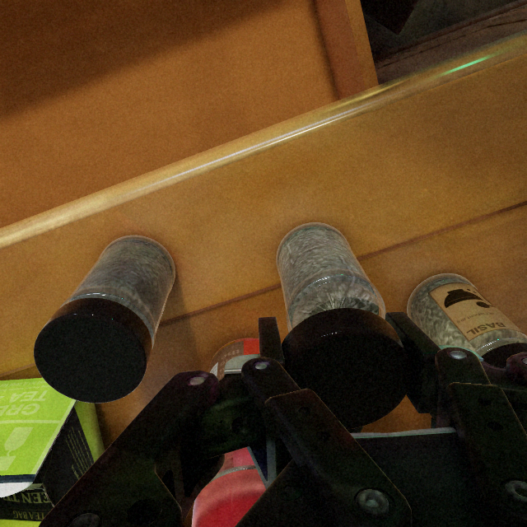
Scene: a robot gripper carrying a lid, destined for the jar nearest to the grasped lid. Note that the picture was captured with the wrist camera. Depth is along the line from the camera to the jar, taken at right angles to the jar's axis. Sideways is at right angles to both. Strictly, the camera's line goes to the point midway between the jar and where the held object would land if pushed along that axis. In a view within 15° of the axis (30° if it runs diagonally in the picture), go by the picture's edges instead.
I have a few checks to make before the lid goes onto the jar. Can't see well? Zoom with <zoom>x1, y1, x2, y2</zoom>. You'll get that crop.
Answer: <zoom>190, 247, 470, 527</zoom>
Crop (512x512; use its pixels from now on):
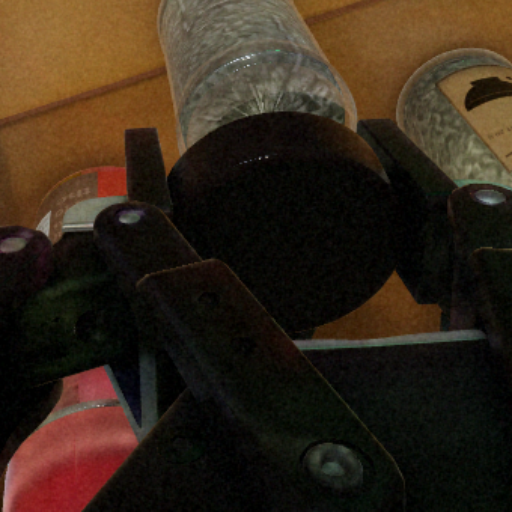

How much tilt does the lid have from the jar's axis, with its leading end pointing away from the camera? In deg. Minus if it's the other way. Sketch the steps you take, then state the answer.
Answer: Leading end at (271, 205)
10 mm back along its center line: (282, 240)
If it were straight, that would be at (282, 237)
The difference has a component of 2.8 px farther from the camera
At about 4.27 px/mm, that's 2.8 / 4.27 = 0.7 mm
Its tail end leans asin(0.7 / 10) = 4° that way, so its leading end points closer to the camera
=> -4

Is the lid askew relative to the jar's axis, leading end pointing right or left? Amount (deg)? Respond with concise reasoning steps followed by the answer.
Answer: Leading end at (271, 205)
10 mm back along its center line: (282, 240)
If it were straight, that would be at (282, 237)
The difference has a component of 1.3 px left
At about 5.4 px/mm, that's 1.3 / 5.4 = 0.2 mm
Its tail end leans asin(0.2 / 10) = 1° that way, so its leading end points right
=> right, 1°

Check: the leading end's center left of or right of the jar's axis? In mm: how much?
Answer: left, 4.5 mm

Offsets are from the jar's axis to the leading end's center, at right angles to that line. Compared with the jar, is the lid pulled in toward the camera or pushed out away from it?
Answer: Pulled in

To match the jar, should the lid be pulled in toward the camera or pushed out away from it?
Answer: Pushed out
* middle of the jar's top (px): (268, 135)
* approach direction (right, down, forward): [-0.05, -0.41, 0.91]
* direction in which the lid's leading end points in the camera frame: [-0.05, -0.47, 0.88]
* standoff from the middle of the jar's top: 35.6 mm
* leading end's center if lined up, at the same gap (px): (304, 229)
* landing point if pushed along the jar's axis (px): (241, 114)
